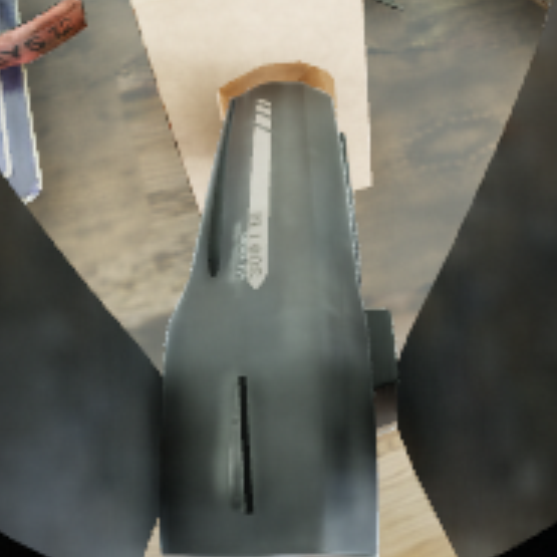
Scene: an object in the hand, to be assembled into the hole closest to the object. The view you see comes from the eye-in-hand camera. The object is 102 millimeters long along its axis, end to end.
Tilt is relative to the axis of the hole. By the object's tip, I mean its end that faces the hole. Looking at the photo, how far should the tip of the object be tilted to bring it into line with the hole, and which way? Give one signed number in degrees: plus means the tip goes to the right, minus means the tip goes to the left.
-12°

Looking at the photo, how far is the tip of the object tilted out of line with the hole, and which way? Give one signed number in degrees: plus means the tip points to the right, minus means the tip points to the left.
12°

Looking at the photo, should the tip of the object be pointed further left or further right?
It should be pointed further left.

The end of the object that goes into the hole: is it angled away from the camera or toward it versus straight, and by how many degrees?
Away from the camera, 5°

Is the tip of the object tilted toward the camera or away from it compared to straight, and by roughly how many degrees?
Away from the camera, 5°

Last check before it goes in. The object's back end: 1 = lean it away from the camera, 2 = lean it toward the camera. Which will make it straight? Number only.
1
